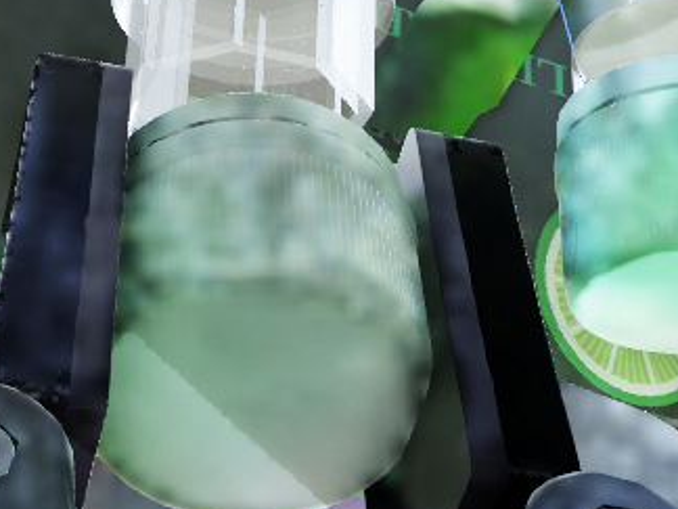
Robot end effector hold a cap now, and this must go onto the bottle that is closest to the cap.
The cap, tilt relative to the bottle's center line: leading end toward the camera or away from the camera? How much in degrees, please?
away, 24 degrees
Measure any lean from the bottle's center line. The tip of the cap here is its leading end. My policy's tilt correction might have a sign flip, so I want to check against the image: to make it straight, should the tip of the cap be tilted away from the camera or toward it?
The tip should be tilted toward the camera.
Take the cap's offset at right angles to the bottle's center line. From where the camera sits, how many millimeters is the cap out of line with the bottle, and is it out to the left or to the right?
0.8 mm, to the right
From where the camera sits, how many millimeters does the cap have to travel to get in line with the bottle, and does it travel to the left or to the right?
0.8 mm, to the left
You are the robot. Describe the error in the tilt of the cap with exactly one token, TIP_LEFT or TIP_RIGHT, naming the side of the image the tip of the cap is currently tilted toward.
TIP_LEFT
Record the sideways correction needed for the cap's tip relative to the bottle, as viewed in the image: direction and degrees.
Right, 3°
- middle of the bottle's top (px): x=245, y=112
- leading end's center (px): x=248, y=222
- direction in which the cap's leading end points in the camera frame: [-0.05, -0.55, 0.84]
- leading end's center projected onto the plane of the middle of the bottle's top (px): x=255, y=115
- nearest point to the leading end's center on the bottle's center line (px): x=239, y=218
